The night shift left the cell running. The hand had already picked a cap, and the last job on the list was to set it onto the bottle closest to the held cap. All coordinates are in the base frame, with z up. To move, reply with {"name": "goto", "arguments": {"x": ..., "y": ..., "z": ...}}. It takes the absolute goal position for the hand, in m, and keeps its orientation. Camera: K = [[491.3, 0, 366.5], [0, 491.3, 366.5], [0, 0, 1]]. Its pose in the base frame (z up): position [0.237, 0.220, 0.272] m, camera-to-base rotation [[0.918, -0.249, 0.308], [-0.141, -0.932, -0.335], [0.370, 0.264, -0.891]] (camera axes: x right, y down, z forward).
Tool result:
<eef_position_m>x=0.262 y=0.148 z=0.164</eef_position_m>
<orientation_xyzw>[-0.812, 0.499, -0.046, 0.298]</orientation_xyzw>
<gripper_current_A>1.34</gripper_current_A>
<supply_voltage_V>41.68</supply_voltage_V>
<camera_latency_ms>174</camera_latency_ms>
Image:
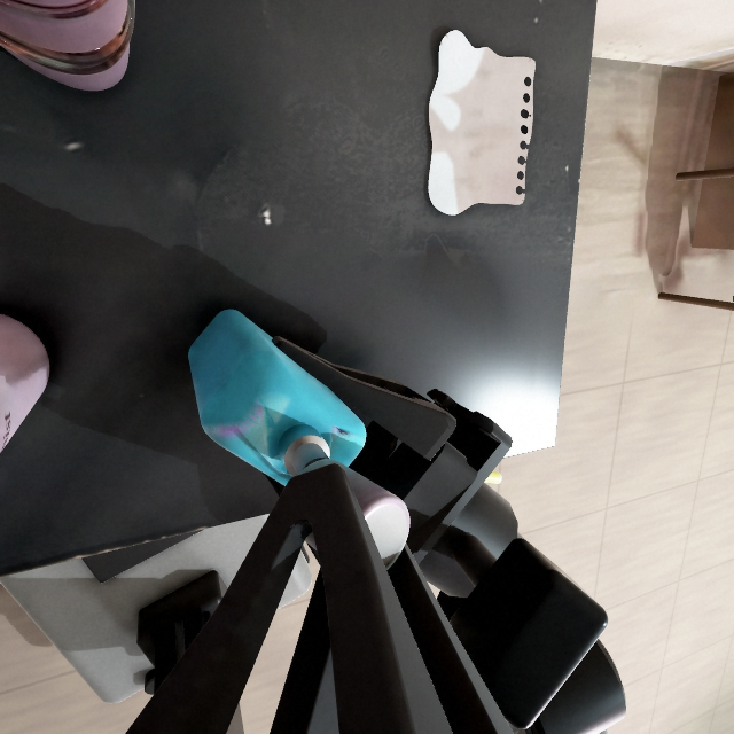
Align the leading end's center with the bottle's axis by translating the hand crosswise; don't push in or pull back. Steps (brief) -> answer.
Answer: Now at x=0.262 y=0.148 z=0.164
Move by x=0.002 y=0.003 z=0.000
x: 0.262 + 0.002 = 0.264
y: 0.148 + 0.003 = 0.151
z: 0.164 + 0.000 = 0.164
=> {"name": "goto", "arguments": {"x": 0.264, "y": 0.151, "z": 0.164}}
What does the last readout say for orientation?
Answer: [-0.812, 0.499, -0.046, 0.298]
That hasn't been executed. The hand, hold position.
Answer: {"name": "goto", "arguments": {"x": 0.262, "y": 0.148, "z": 0.164}}
